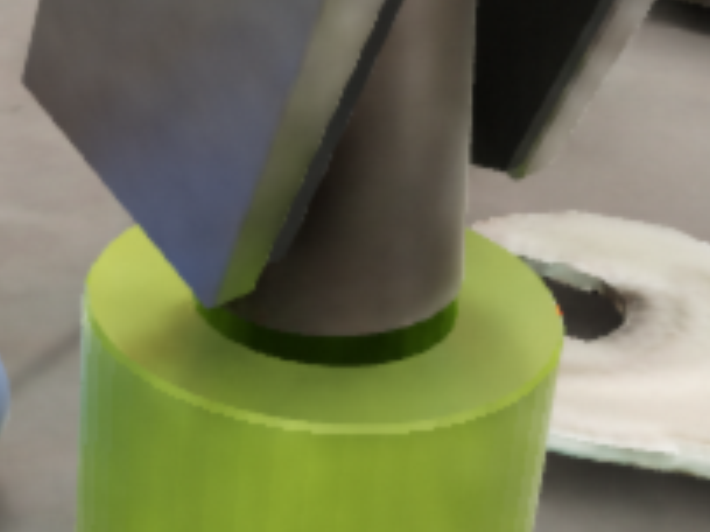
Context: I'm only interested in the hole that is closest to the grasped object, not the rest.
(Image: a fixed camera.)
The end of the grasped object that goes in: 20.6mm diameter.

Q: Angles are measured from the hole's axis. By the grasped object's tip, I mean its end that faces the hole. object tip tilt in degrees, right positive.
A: 4
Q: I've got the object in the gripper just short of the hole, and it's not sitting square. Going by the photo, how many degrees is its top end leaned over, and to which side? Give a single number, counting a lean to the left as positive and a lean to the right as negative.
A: 4°
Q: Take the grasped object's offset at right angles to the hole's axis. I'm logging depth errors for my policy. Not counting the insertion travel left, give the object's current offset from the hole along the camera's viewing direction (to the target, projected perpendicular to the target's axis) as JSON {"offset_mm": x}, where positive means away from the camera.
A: {"offset_mm": -3}
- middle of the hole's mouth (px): [324, 296]
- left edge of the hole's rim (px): [189, 282]
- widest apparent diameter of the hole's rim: 268 px
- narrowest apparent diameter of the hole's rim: 130 px
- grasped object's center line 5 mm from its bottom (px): [332, 214]
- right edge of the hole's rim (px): [460, 310]
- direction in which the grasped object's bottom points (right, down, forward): [0.00, 0.90, 0.44]
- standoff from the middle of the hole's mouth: 4 mm
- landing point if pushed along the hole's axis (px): [327, 316]
